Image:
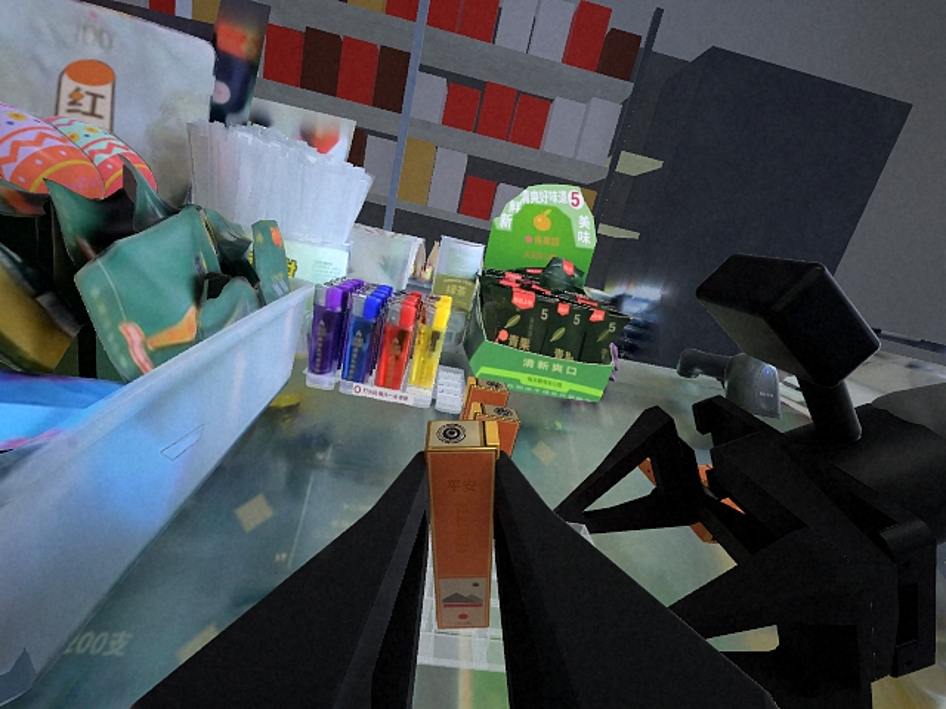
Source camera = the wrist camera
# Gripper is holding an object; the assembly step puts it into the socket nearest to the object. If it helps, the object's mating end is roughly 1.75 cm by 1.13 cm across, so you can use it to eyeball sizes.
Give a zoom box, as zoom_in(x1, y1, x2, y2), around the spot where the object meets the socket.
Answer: zoom_in(300, 429, 580, 709)
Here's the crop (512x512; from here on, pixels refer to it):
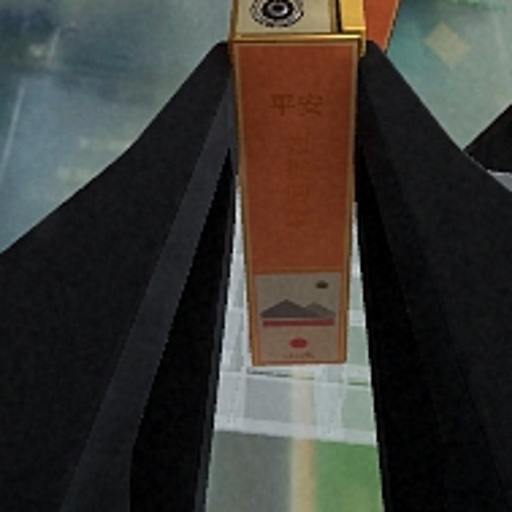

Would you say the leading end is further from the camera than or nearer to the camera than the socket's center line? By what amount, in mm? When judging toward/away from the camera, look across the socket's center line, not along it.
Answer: 2.1 mm nearer

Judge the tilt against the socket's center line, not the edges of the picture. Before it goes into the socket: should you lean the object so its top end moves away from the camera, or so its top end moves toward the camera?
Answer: away

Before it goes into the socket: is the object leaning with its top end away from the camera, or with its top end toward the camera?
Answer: toward

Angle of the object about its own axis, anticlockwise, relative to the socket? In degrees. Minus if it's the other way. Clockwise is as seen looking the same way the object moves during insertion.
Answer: -1

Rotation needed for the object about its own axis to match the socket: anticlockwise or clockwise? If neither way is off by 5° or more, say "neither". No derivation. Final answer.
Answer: neither

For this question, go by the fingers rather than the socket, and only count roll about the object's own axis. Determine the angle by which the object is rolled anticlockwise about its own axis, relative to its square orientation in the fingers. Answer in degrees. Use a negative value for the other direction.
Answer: 1

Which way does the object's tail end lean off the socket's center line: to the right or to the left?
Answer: left

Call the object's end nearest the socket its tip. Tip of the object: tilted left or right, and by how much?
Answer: Right by 9°

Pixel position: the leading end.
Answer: [298, 335]

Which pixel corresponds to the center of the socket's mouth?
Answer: [294, 346]

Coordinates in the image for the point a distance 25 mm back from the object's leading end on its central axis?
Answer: [298, 256]

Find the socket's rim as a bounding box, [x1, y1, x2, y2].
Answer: [246, 311, 343, 383]

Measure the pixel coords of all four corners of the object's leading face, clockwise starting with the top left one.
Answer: [253, 306], [343, 304], [346, 365], [251, 368]

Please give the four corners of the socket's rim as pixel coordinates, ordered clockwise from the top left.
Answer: [247, 311], [337, 322], [343, 383], [246, 372]

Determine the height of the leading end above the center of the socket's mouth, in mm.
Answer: 5.2

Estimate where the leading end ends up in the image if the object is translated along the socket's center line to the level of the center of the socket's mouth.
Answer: [293, 356]

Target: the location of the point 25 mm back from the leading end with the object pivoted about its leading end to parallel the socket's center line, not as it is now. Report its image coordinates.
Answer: [328, 229]

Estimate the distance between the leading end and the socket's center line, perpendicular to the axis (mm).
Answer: 2.1
